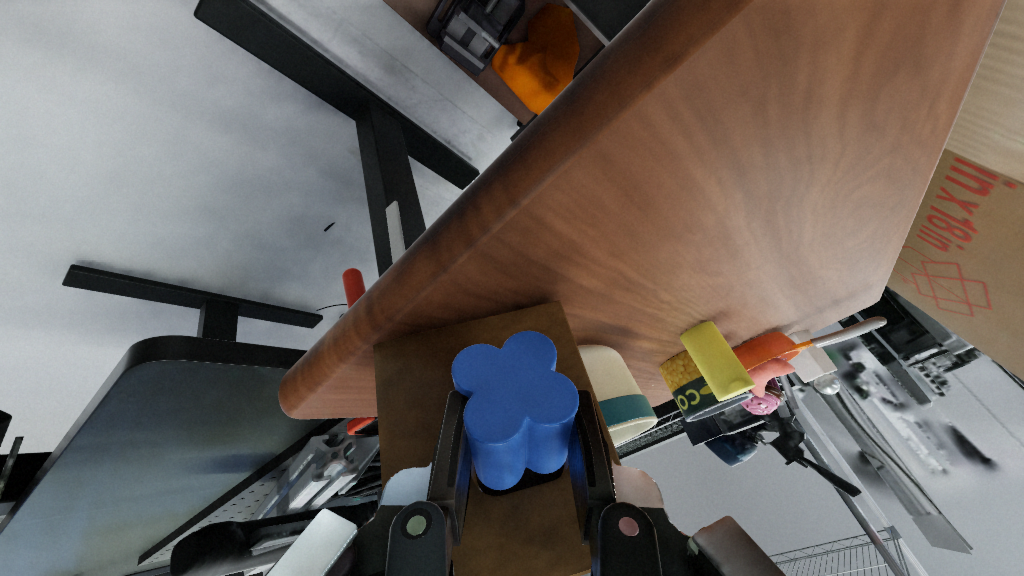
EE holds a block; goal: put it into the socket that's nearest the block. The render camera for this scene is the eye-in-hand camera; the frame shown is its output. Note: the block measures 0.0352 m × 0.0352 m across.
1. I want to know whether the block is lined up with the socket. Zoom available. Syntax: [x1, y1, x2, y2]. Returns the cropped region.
[380, 346, 610, 576]
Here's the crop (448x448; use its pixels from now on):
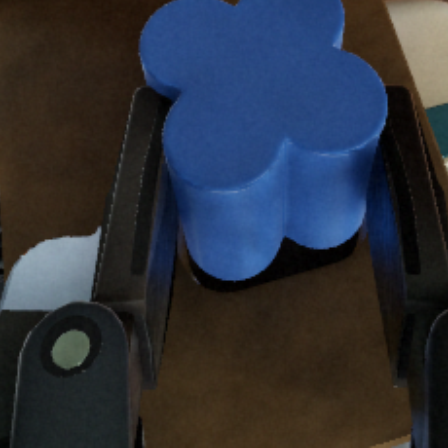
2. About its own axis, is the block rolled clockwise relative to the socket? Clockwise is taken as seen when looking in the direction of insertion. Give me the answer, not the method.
no
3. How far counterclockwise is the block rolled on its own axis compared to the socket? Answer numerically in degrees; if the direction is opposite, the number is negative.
4
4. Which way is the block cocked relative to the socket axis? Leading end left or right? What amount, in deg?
0°
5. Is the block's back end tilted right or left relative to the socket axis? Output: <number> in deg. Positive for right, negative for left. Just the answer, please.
0
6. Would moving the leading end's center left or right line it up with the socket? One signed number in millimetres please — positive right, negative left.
-0.1
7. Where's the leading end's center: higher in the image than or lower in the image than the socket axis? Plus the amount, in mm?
1.9 mm lower
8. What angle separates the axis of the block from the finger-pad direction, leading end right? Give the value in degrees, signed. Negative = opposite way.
1
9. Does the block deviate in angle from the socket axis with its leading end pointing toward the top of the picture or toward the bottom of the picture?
down
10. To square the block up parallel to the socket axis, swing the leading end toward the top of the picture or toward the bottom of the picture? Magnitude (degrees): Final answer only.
13° up
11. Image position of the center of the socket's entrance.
(262, 171)
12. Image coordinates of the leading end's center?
(262, 172)
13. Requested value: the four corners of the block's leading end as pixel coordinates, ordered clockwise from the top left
(155, 121), (312, 72), (381, 230), (199, 297)
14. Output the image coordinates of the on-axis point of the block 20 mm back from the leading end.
(260, 125)
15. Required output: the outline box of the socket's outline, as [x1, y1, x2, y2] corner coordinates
[151, 58, 385, 306]
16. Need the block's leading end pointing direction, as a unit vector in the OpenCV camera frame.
[0.02, 0.70, 0.71]
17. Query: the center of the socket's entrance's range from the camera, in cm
16.6 cm
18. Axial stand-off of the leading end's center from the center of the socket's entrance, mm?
Can't tell exactly when looking along the axis: roughly 2 to 20 mm. A look from the side would help.
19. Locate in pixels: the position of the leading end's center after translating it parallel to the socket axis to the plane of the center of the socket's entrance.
(262, 181)
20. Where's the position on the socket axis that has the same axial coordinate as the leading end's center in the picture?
(261, 162)
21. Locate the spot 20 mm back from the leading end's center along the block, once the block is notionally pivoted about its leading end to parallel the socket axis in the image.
(261, 150)
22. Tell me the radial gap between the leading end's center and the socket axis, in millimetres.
1.9
